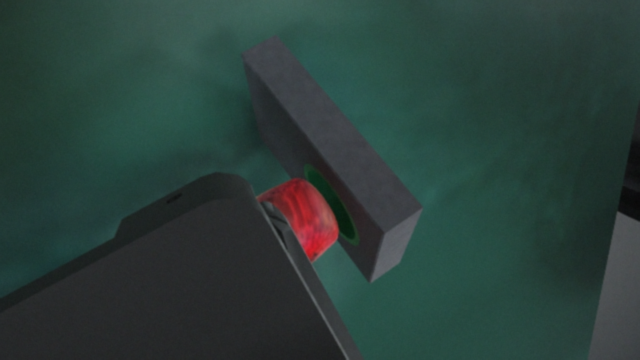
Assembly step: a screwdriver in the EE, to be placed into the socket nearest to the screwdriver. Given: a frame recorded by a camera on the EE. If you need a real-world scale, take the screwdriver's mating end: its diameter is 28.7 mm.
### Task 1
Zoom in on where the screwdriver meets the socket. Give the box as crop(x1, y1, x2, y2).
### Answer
crop(260, 110, 430, 280)
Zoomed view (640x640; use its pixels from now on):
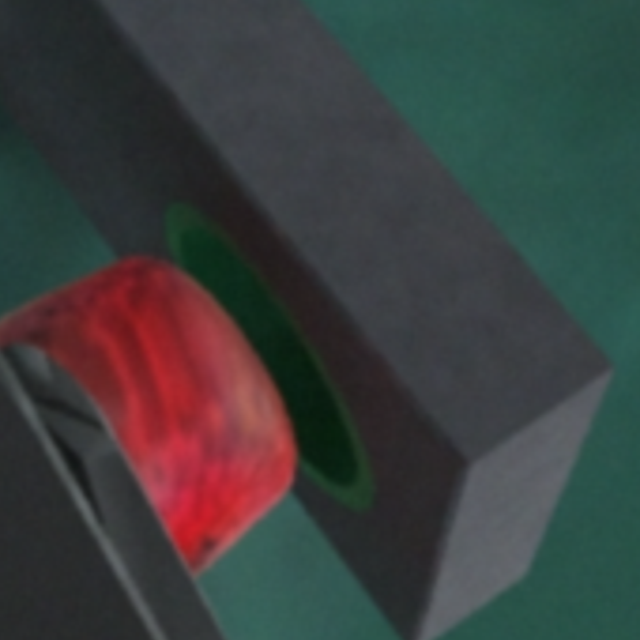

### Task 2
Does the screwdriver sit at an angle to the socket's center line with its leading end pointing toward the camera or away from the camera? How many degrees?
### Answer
4.9° away

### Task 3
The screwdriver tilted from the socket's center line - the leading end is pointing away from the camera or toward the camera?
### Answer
away

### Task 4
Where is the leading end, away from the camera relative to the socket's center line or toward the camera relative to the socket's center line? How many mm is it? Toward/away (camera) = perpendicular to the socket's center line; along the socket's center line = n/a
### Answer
14.7 mm toward

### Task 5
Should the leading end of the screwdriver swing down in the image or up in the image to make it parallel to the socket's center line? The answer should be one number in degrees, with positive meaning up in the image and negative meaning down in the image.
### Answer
-1.4

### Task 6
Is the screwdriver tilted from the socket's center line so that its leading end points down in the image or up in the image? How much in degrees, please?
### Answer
1.4° up
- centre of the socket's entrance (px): (265, 357)
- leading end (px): (222, 363)
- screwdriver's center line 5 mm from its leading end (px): (179, 392)
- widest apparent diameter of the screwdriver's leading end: 270 px
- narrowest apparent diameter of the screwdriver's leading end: 79 px
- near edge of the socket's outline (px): (298, 337)
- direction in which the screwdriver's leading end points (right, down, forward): [0.79, -0.52, 0.32]
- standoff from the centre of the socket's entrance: 7.4 mm
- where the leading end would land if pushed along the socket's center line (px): (286, 322)
